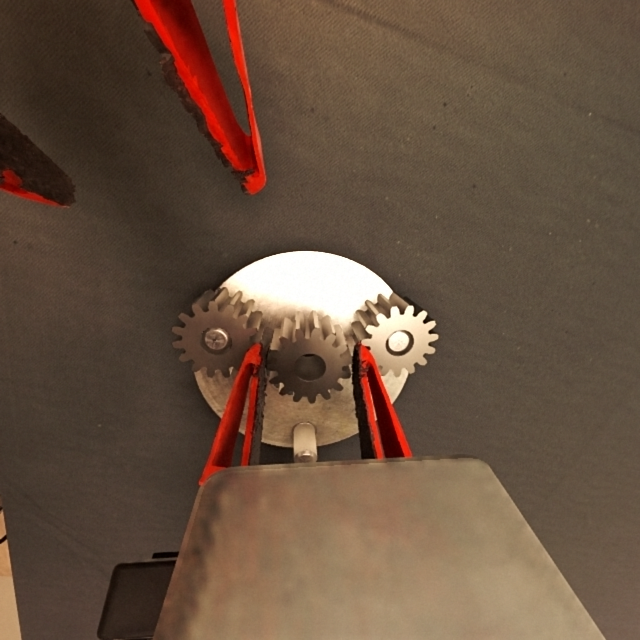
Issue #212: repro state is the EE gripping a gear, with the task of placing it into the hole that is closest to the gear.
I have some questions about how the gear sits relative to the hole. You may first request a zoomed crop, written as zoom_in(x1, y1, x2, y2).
zoom_in(170, 230, 400, 460)
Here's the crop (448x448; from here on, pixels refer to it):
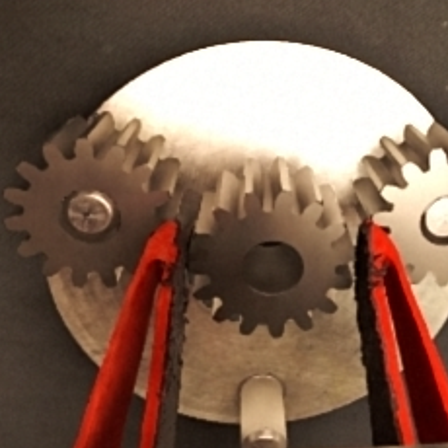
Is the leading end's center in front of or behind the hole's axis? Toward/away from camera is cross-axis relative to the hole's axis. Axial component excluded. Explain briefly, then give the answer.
Leading end at [269, 223], hole at [264, 259]
Gap along the axis ≈ 11.0 mm
Pushed straight in, it lands at [267, 208]
Its miss has a component of 51.0 px toward the viewer
Scale that way ≈ 2.82 px/mm
Offset = 51.0 / 2.82 = 18.1 mm
=> In front
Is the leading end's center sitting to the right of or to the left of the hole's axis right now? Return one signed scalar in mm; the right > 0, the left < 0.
+2.5
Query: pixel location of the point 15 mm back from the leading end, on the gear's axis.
[271, 248]
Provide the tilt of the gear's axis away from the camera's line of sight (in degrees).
26
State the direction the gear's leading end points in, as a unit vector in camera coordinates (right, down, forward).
[-0.07, -0.36, 0.93]
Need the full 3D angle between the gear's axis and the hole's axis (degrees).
1
